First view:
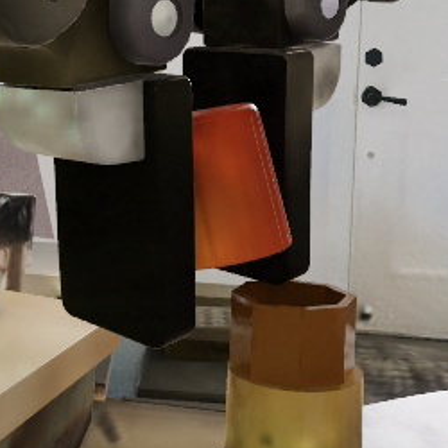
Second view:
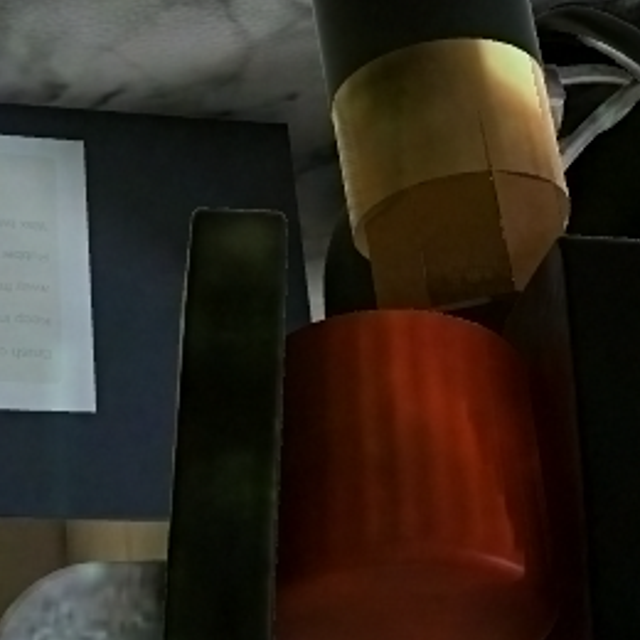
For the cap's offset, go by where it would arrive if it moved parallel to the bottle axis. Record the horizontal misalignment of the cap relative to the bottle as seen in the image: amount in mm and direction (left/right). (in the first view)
12.0 mm left
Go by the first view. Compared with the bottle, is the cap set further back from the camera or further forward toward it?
Further forward
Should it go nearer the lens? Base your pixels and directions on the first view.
No
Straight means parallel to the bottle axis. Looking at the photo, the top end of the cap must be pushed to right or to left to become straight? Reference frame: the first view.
right
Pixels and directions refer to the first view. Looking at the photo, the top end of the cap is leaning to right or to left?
left
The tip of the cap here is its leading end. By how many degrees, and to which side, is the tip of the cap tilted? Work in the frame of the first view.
11° to the right
